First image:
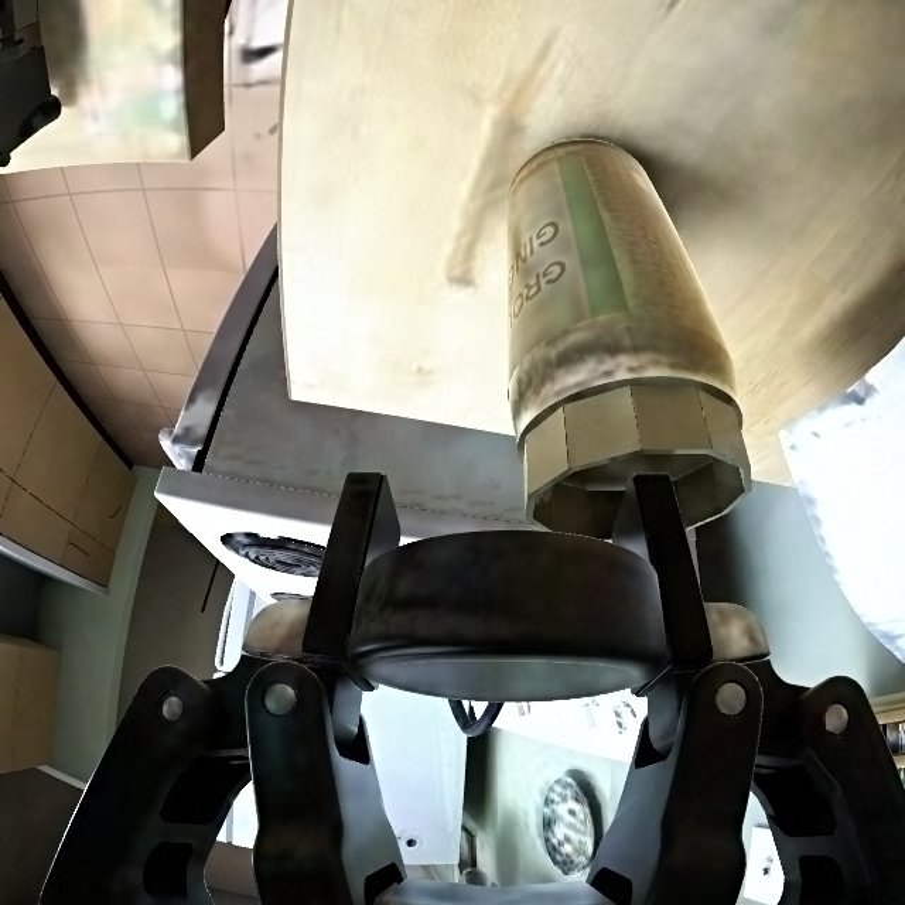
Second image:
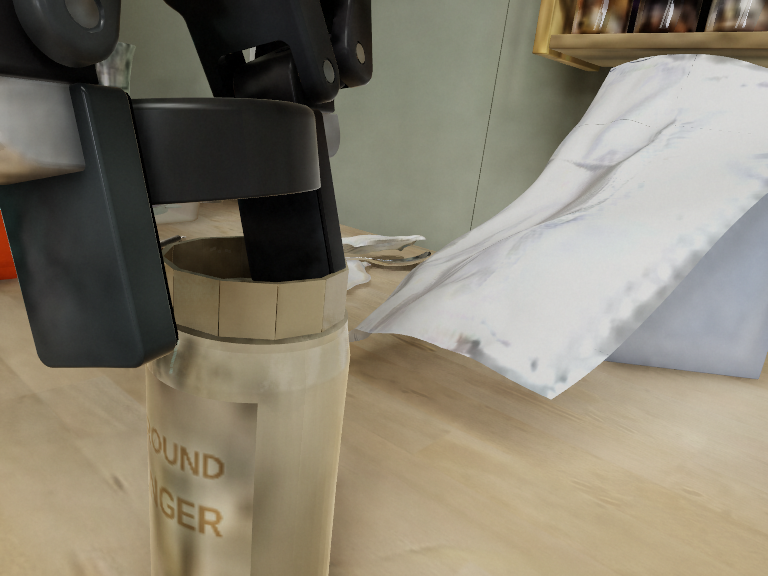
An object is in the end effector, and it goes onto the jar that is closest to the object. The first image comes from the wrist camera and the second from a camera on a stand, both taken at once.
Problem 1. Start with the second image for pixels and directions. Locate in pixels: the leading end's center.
[189, 197]
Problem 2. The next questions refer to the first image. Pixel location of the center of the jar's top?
[639, 506]
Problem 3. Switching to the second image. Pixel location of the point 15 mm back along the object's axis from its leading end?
[177, 113]
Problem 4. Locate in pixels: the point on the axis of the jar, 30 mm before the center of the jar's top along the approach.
[263, 122]
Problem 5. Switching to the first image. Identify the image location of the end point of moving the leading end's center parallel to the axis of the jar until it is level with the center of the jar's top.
[509, 508]
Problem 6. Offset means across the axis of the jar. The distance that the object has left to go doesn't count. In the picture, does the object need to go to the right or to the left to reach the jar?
It needs to go to the right.
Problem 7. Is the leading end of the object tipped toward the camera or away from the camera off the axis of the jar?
Away
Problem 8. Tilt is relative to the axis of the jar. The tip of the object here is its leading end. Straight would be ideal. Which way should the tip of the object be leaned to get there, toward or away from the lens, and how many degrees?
Toward the lens, 11°
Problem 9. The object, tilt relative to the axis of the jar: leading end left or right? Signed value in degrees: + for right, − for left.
-2
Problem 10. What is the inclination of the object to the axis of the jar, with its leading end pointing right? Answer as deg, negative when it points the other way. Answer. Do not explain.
-2
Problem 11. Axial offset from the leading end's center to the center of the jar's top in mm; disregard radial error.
15.6 mm
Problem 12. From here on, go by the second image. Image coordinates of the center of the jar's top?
[257, 256]
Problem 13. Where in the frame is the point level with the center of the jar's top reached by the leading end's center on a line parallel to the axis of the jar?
[188, 278]
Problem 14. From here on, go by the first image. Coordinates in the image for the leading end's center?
[509, 595]
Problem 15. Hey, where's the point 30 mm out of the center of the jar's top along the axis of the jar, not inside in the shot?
[651, 675]
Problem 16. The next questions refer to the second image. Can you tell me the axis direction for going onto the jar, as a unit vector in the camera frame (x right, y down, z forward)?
[-0.11, 0.95, 0.28]
